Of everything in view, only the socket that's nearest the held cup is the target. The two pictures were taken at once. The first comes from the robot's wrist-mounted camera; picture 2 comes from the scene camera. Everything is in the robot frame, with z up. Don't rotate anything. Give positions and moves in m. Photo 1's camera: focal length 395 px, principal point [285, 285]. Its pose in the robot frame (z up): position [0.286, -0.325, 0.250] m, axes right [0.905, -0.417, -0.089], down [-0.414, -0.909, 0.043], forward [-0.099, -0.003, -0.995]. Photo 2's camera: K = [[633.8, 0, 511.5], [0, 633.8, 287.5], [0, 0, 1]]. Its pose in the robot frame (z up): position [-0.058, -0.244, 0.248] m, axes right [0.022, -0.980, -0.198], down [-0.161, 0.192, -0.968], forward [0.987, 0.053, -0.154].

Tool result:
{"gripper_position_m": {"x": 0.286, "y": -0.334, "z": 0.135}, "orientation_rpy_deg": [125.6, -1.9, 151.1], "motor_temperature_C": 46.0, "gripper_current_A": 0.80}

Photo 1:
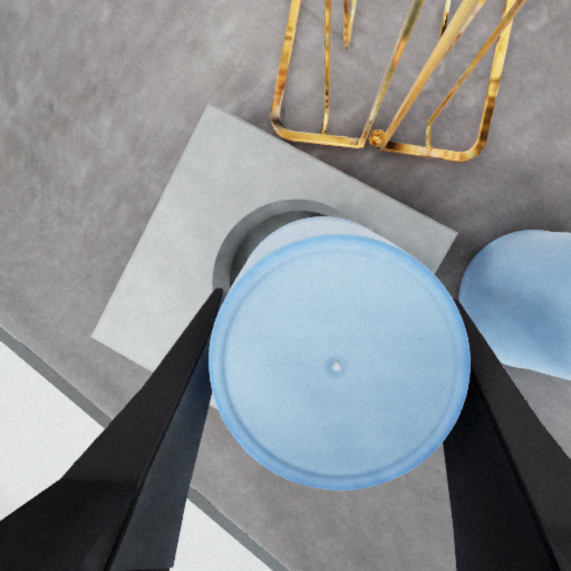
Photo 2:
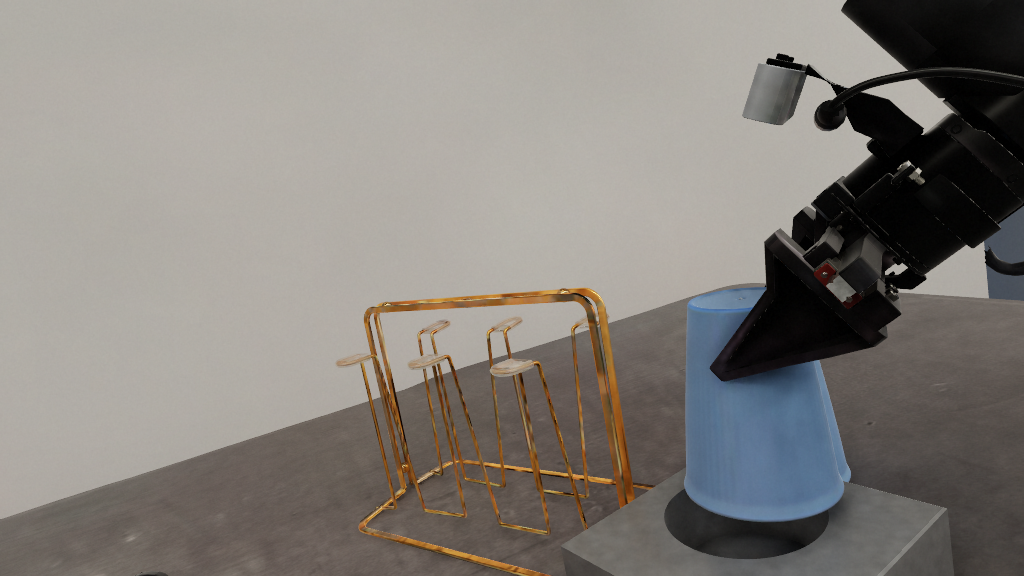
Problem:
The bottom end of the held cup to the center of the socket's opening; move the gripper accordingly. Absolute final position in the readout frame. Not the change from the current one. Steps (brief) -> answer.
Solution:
Now at {"x": 0.286, "y": -0.334, "z": 0.135}
Move by {"x": -0.009, "y": 0.014, "z": -0.010}
x: 0.286 - 0.009 = 0.277
y: -0.334 + 0.014 = -0.320
z: 0.135 - 0.010 = 0.125
=> {"x": 0.277, "y": -0.320, "z": 0.125}
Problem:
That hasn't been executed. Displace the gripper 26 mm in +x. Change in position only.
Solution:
{"x": 0.026, "y": 0.000, "z": 0.000}
